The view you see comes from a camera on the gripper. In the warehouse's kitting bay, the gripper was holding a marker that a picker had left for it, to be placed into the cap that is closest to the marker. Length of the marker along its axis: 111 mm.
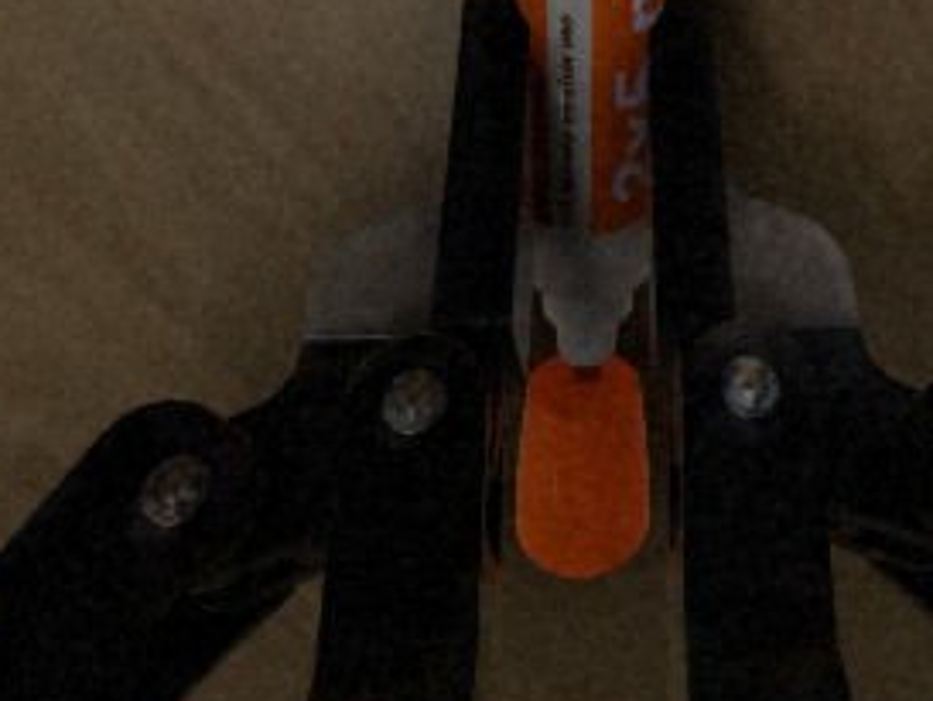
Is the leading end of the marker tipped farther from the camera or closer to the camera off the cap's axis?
farther
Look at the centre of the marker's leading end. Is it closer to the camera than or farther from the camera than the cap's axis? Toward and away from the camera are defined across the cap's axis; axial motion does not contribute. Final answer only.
closer
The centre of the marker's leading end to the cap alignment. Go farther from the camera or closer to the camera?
farther
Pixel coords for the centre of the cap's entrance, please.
(584, 384)
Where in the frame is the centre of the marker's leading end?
(586, 377)
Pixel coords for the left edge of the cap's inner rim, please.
(535, 386)
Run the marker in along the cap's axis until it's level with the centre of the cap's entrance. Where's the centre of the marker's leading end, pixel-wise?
(586, 395)
